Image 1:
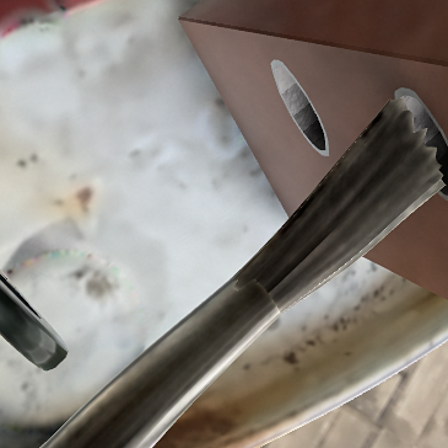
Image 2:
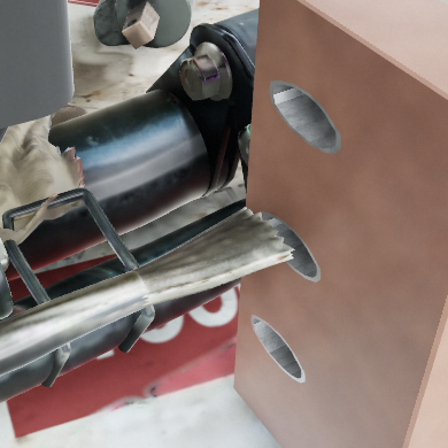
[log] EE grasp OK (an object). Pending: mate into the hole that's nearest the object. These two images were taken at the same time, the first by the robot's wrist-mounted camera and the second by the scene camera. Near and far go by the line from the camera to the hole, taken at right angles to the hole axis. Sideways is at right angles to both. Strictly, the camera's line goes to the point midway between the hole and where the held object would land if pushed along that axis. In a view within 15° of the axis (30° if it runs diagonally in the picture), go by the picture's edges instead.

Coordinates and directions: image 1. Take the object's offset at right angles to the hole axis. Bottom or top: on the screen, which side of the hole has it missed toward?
top
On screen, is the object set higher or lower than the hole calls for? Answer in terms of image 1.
higher
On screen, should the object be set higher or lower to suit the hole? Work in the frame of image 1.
lower
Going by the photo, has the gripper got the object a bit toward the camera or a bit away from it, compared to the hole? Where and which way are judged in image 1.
A bit toward the camera, 4 mm.
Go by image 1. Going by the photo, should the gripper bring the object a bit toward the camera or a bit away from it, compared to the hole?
A bit away from the camera, 4 mm.
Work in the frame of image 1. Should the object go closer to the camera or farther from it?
Farther
